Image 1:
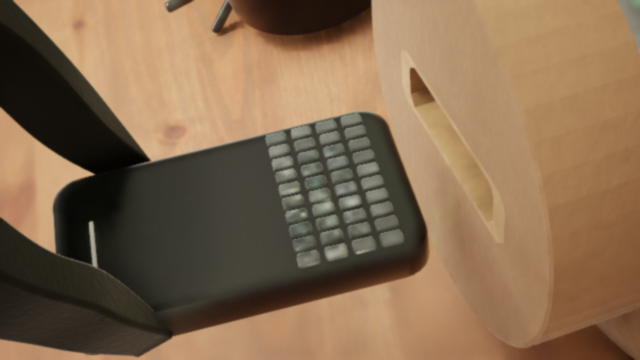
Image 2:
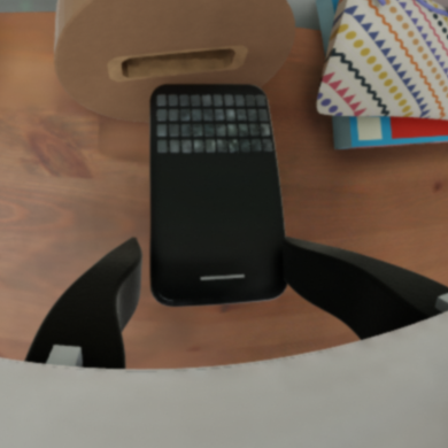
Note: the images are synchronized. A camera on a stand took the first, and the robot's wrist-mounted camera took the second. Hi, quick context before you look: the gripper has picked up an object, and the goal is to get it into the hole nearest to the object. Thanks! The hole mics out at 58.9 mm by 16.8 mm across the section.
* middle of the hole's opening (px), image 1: [449, 141]
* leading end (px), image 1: [408, 183]
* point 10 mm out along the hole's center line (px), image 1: [417, 151]
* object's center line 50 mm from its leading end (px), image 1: [236, 226]
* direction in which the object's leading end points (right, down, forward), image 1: [0.97, -0.24, 0.05]
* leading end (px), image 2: [207, 88]
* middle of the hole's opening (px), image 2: [179, 63]
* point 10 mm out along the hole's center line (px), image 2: [182, 79]
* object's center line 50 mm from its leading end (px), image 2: [215, 187]
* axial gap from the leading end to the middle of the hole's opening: 17.5 mm
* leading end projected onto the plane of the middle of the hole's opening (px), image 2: [200, 60]
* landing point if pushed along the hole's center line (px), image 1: [465, 165]

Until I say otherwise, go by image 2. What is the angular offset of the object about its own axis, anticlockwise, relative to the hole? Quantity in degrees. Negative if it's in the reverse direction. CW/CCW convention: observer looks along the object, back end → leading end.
0

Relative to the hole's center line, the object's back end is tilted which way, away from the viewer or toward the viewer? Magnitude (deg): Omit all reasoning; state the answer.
away, 1 degree

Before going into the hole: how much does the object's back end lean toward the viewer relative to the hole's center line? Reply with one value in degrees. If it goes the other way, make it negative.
-1

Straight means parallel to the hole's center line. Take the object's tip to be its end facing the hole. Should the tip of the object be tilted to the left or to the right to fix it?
The tip should be tilted to the left.

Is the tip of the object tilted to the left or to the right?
The tip is tilted to the right.
